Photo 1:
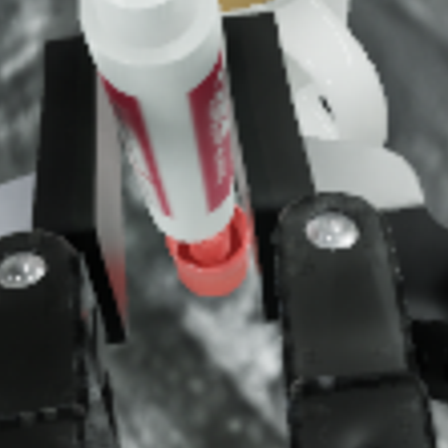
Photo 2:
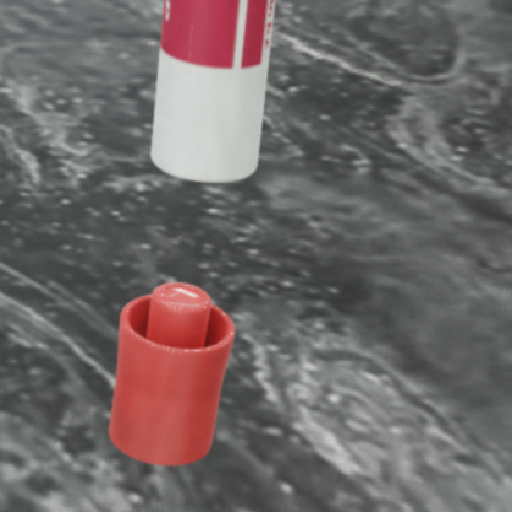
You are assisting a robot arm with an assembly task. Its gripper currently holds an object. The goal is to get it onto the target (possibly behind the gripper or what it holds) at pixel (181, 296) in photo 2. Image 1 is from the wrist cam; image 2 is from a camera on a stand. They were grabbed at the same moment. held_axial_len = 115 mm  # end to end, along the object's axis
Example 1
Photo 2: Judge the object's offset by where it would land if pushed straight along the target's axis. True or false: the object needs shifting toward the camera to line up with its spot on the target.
True
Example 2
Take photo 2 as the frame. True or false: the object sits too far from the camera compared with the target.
True
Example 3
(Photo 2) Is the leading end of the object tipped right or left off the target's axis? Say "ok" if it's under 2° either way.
right
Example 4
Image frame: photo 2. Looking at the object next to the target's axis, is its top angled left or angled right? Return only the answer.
left
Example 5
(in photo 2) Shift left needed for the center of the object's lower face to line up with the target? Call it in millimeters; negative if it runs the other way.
0.2
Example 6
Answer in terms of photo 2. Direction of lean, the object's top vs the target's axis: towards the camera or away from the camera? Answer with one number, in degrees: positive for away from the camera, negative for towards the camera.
6
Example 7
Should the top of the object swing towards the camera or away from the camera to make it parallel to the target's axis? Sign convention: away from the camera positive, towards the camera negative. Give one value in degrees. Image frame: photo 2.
-6
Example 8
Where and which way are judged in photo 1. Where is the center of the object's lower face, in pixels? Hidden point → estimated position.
(192, 202)
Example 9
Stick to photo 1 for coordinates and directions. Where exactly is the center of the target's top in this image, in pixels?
(206, 225)
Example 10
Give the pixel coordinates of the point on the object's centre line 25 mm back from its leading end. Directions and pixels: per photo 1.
(184, 165)
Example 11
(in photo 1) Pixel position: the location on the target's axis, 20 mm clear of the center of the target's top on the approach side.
(200, 191)
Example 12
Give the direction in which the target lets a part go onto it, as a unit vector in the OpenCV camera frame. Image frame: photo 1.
[0.10, 0.52, 0.85]
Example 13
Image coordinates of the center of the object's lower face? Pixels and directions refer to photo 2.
(203, 163)
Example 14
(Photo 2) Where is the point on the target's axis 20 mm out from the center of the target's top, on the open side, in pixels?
(199, 186)
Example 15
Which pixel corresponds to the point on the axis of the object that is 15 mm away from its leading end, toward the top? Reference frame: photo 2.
(212, 74)
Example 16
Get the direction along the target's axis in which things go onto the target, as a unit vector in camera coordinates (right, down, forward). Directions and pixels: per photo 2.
[-0.16, 0.85, 0.50]
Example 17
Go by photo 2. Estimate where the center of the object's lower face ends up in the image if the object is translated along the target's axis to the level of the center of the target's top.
(184, 285)
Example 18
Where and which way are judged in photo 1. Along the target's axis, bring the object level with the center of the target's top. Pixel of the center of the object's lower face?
(199, 239)
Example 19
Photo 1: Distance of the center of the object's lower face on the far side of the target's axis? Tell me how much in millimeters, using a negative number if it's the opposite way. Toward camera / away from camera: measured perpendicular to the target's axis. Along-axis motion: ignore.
-2.9
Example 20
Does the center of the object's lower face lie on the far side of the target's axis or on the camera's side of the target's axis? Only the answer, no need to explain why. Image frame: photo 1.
camera's side
